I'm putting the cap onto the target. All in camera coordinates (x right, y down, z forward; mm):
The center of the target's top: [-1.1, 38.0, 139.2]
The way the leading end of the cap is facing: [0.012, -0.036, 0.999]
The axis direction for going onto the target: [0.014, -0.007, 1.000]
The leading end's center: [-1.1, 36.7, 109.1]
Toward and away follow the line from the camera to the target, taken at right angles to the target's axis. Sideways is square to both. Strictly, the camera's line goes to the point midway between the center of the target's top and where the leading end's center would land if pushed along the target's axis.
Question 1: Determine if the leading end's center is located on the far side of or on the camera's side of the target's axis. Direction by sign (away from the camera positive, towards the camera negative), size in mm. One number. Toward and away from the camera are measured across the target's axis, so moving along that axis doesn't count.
-2
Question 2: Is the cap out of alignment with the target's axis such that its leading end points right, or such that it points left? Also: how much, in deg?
0 degrees
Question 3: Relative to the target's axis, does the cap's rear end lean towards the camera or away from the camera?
Away
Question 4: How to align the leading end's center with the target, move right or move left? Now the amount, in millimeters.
0 mm
